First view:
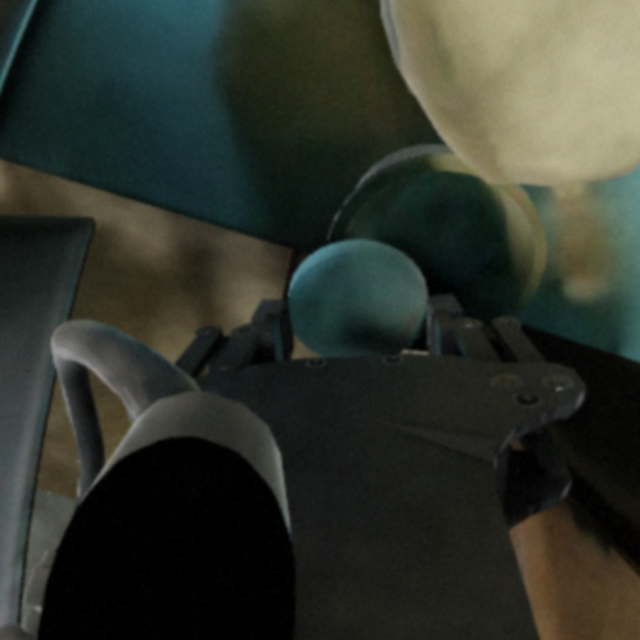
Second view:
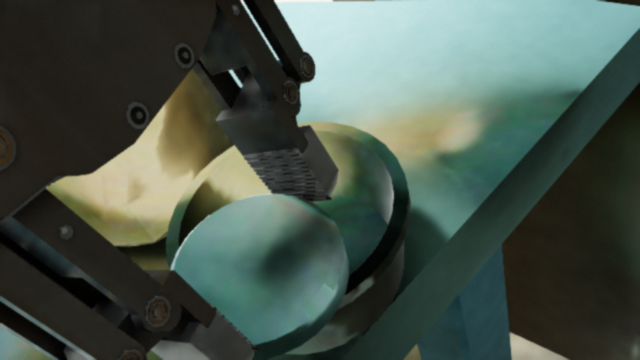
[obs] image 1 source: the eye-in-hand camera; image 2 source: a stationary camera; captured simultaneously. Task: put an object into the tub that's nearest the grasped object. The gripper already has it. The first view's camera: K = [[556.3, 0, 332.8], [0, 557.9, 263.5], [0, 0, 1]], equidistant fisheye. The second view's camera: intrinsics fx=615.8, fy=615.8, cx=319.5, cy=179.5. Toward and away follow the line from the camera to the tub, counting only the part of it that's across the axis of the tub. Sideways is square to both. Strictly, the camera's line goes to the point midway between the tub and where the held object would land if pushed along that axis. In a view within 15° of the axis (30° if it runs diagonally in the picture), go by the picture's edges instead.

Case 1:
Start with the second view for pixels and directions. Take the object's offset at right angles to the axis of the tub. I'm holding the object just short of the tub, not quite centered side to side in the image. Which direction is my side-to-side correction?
Rightward.
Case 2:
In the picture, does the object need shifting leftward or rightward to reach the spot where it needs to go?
It needs shifting rightward.
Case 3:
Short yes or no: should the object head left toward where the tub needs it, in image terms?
No
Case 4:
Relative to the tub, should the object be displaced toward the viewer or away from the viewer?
Away from the viewer
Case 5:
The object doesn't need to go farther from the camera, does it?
Yes, it does.
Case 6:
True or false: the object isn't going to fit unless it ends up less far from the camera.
False
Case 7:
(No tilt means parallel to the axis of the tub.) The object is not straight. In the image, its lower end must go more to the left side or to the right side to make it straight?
right
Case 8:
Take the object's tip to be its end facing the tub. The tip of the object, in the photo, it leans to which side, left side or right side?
left
